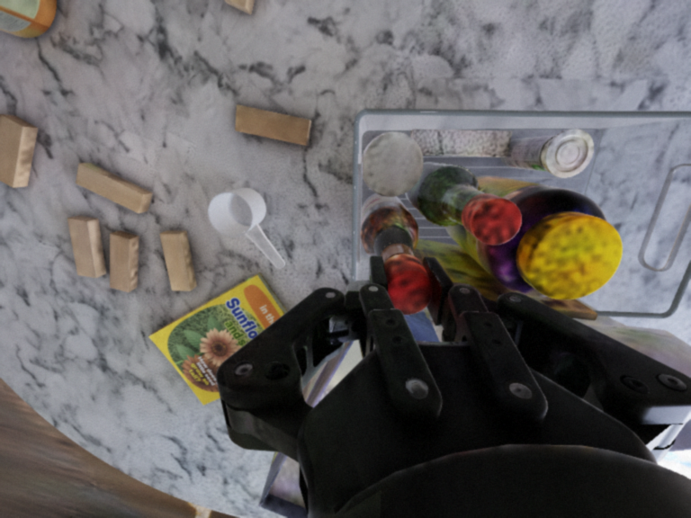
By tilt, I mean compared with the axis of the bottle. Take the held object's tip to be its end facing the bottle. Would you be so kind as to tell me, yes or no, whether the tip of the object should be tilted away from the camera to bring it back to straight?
Yes
